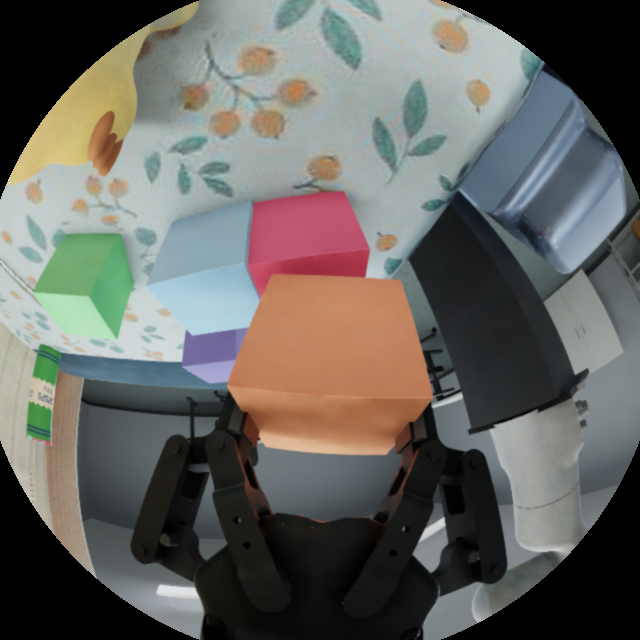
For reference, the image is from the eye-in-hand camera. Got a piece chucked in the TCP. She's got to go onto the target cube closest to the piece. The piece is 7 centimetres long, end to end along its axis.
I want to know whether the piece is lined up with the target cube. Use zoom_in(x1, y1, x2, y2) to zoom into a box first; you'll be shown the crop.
zoom_in(180, 210, 460, 490)
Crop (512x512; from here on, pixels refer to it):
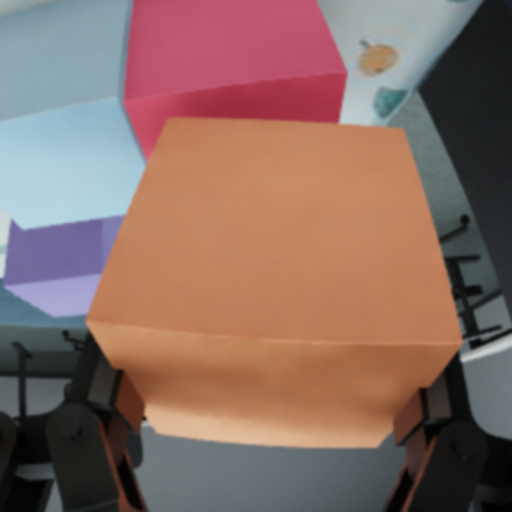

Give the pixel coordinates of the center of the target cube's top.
(243, 153)

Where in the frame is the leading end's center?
(281, 208)

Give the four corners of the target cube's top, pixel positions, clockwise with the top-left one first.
(121, 102), (349, 71), (327, 189), (168, 213)

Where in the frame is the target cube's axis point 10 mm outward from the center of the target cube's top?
(247, 175)

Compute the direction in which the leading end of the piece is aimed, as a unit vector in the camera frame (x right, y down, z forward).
[0.08, -0.68, 0.73]

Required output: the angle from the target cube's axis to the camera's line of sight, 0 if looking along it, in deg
53

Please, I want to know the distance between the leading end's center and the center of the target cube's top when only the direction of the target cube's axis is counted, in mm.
24.6

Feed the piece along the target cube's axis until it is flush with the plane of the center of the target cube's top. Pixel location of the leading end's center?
(270, 150)

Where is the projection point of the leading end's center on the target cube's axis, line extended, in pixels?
(252, 211)

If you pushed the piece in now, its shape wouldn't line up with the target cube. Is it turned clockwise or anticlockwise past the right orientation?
It's turned clockwise past it.

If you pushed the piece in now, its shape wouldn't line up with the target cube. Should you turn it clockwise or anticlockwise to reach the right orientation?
Turn it anticlockwise.

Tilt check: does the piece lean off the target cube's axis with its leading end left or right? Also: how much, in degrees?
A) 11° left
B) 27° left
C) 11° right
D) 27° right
C

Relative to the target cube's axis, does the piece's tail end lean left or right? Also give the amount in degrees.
11° left

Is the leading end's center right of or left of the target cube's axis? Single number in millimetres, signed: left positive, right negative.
-9.8

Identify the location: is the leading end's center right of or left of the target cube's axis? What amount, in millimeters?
9.8 mm right

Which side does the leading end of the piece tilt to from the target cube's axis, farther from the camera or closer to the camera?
farther

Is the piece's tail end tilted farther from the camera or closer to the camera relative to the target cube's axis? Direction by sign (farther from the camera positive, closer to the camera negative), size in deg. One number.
-19
